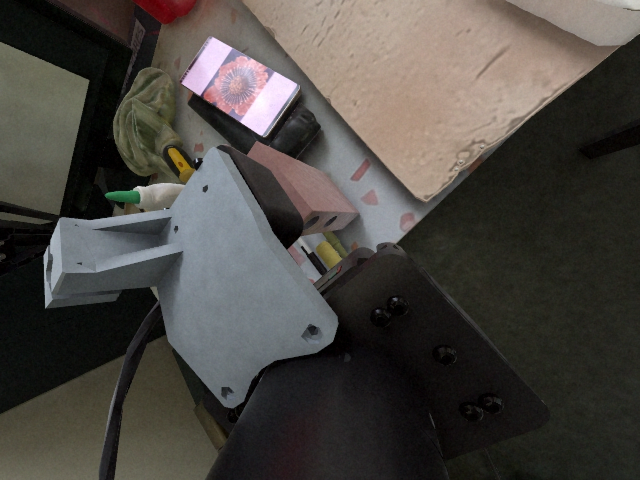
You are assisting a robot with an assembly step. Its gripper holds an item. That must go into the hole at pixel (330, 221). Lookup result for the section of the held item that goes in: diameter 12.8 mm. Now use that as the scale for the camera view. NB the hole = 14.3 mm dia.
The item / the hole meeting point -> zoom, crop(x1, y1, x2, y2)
crop(270, 210, 370, 310)
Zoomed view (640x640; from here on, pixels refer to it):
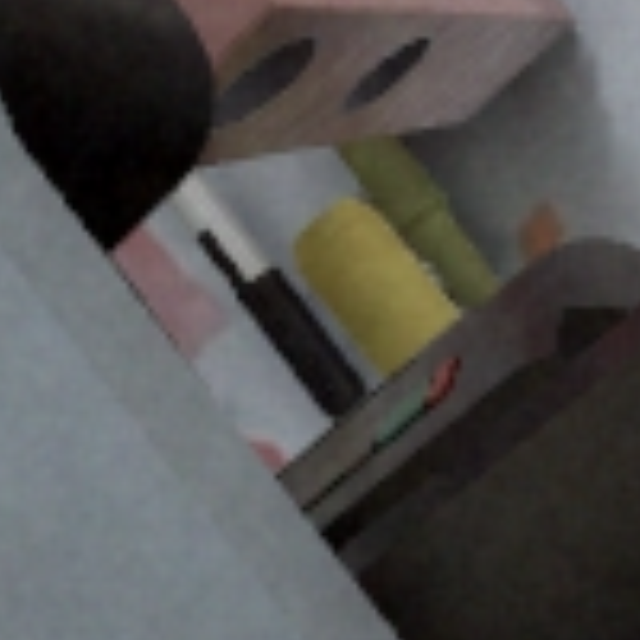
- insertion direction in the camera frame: [-0.61, -0.77, 0.20]
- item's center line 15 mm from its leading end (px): [395, 313]
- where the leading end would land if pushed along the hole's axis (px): [275, 164]
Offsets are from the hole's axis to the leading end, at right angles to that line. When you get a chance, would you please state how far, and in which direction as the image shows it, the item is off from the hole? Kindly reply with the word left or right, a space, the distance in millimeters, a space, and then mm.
left 18 mm
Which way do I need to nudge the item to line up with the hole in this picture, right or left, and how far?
Right, 18 mm
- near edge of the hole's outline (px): [380, 62]
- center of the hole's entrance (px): [386, 75]
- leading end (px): [321, 222]
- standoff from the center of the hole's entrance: 10 mm
